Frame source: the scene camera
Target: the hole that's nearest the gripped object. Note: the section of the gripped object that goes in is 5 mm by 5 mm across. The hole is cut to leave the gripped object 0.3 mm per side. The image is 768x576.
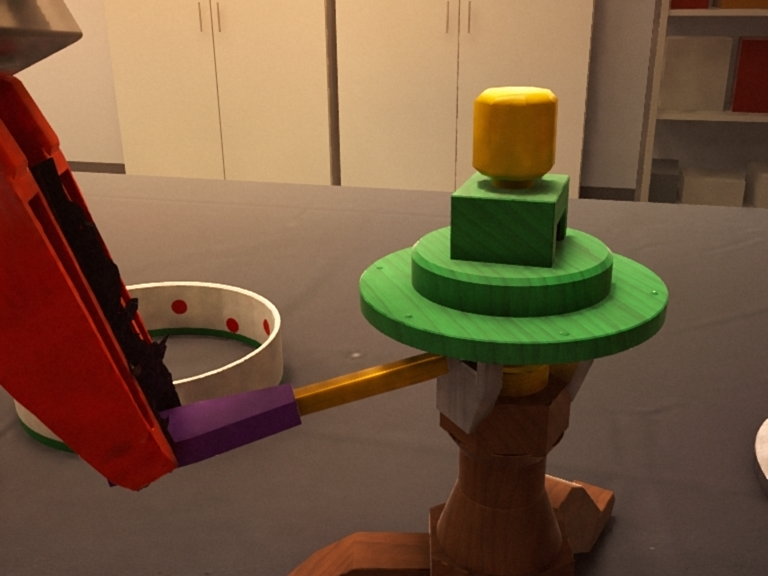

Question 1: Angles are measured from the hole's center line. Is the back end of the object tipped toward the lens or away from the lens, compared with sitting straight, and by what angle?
Away from the lens, 18.5°
